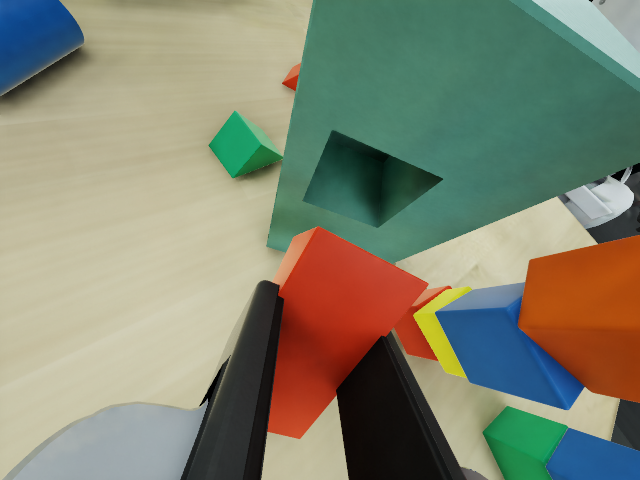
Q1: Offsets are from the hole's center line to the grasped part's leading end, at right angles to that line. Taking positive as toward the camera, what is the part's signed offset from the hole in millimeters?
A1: -3.8 mm

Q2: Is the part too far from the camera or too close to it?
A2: Too far from the camera, by 3.8 mm.

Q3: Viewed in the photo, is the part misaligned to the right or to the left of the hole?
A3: Left

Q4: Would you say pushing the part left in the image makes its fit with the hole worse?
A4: Yes

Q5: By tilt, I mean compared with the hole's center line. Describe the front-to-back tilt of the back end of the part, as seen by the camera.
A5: Leaning away from the camera

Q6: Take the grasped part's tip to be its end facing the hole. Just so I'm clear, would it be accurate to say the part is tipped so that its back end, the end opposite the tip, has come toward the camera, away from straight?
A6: No

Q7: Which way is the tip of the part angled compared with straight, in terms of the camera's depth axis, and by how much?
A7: Toward the camera, 13°

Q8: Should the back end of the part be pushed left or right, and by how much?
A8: Right, 14°

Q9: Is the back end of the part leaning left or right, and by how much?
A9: Left, 14°
